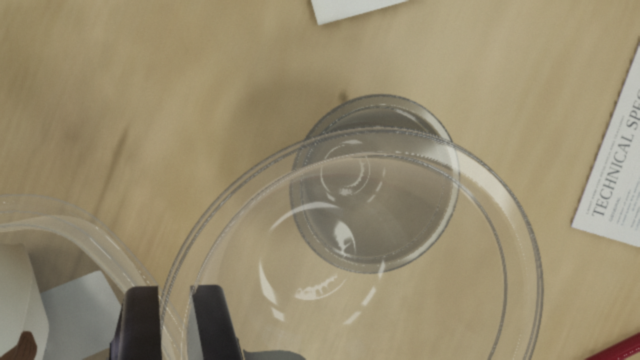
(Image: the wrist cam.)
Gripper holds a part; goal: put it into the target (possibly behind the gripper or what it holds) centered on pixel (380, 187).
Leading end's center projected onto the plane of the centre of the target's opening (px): [265, 200]
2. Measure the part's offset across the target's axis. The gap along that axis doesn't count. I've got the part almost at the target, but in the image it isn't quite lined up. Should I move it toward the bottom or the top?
top
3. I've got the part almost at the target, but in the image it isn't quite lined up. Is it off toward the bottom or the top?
bottom
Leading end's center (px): [311, 256]
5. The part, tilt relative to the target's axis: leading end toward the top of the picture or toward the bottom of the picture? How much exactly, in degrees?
Up, 1°
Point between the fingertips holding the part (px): [180, 328]
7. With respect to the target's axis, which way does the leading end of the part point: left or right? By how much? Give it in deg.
0°
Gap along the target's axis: 86.5 mm
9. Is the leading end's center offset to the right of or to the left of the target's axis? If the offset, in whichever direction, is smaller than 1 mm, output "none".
Left
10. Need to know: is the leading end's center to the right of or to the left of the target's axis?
Left
